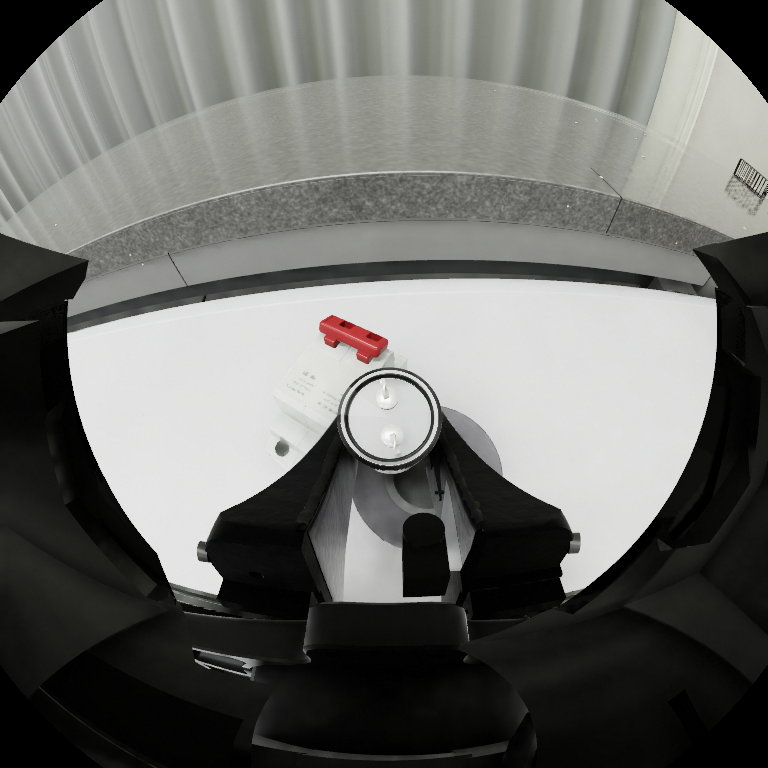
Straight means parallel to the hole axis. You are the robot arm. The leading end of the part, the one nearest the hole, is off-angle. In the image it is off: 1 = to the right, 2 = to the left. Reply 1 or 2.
2

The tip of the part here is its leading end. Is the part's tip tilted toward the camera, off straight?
No.

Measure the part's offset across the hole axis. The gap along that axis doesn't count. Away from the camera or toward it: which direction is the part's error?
Away from the camera.

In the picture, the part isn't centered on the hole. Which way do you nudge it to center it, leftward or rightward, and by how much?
Rightward, 17.1 mm
